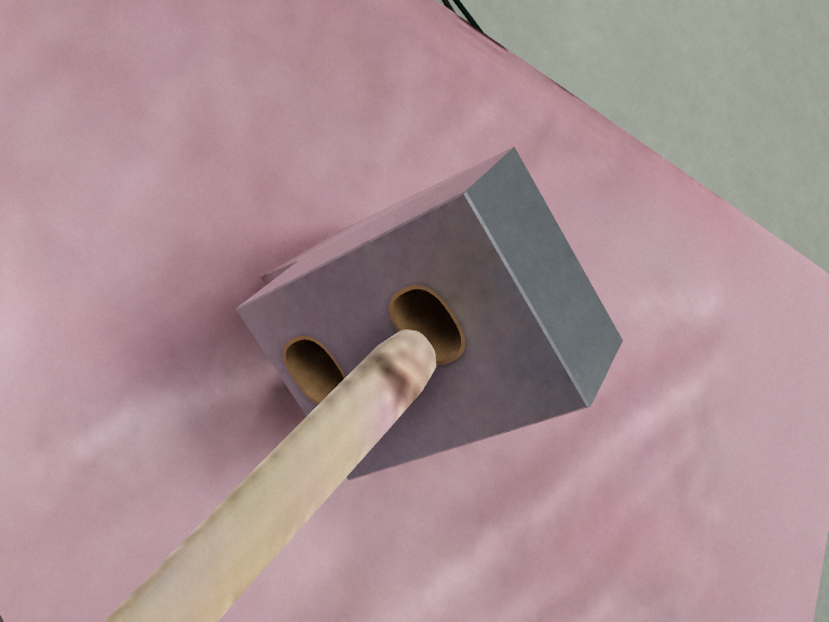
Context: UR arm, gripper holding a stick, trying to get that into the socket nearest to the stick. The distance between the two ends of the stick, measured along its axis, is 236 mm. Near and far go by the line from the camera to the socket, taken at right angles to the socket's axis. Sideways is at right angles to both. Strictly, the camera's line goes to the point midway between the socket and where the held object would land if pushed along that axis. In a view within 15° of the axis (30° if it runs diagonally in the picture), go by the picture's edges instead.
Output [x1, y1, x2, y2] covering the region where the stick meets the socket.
[270, 190, 580, 500]
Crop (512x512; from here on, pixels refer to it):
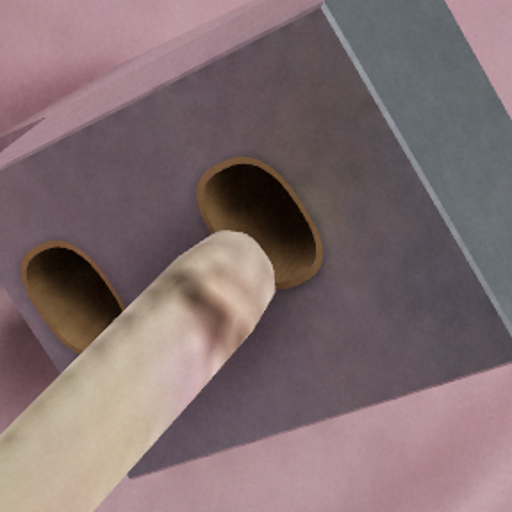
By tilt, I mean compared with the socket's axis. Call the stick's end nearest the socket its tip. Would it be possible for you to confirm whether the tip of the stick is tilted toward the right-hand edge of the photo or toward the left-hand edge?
It is tilted toward the right-hand edge.
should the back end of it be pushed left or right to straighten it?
right
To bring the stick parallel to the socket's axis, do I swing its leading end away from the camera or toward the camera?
Away
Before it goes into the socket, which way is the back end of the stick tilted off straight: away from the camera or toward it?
The back end is tilted 15° away from the camera.
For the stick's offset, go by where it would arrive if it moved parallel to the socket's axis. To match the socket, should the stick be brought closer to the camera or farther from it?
Closer
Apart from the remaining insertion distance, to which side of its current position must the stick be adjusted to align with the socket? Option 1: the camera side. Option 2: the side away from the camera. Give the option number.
1
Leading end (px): [251, 255]
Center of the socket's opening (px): [259, 224]
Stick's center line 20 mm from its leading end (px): [169, 342]
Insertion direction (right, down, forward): [0.41, -0.44, 0.80]
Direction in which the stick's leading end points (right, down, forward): [0.56, -0.57, 0.61]
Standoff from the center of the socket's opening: 2.4 mm
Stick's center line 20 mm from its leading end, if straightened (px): [190, 326]
